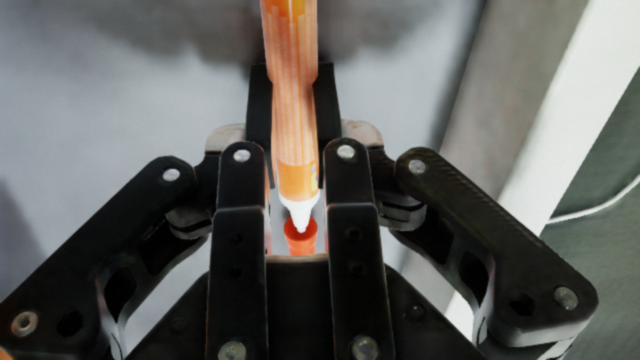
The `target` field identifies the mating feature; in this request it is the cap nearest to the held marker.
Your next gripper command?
It's lined up and straight, so guide it straight in.
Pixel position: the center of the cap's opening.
(300, 227)
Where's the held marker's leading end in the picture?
(301, 230)
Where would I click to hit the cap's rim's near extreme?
(301, 239)
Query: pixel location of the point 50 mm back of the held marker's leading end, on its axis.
(296, 146)
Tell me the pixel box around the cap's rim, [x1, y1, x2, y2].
[285, 215, 315, 239]
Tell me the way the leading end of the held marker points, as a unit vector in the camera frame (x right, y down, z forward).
[0.01, 0.66, 0.75]
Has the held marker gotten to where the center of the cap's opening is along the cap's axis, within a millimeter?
Yes
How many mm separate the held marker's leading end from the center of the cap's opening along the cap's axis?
0.6 mm
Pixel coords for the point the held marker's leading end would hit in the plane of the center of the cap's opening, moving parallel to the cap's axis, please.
(301, 231)
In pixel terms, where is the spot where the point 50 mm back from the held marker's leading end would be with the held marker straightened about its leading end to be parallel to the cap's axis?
(295, 146)
